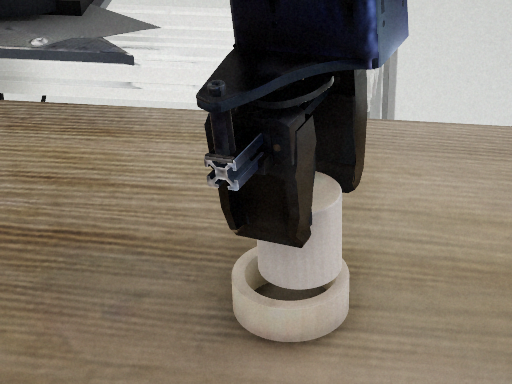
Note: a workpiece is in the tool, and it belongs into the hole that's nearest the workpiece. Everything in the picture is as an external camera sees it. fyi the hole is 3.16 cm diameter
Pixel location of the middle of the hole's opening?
[290, 271]
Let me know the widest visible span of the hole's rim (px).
92
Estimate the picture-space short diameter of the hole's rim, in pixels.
54
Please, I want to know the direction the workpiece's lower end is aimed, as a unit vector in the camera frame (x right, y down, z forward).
[0.04, 0.85, 0.52]
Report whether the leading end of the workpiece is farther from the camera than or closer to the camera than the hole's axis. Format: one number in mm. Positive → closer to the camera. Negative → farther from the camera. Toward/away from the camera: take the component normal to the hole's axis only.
1
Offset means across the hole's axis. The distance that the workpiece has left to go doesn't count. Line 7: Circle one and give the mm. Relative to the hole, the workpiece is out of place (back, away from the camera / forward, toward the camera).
Forward, toward the camera, 1 mm
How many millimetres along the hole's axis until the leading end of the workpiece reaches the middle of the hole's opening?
4 mm
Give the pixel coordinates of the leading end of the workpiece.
[299, 265]
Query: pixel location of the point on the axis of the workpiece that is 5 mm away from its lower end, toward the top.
[299, 253]
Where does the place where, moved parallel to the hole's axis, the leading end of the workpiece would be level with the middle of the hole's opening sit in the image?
[299, 274]
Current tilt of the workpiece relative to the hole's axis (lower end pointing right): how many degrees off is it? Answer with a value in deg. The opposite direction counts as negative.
1
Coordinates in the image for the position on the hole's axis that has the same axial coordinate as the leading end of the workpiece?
[290, 263]
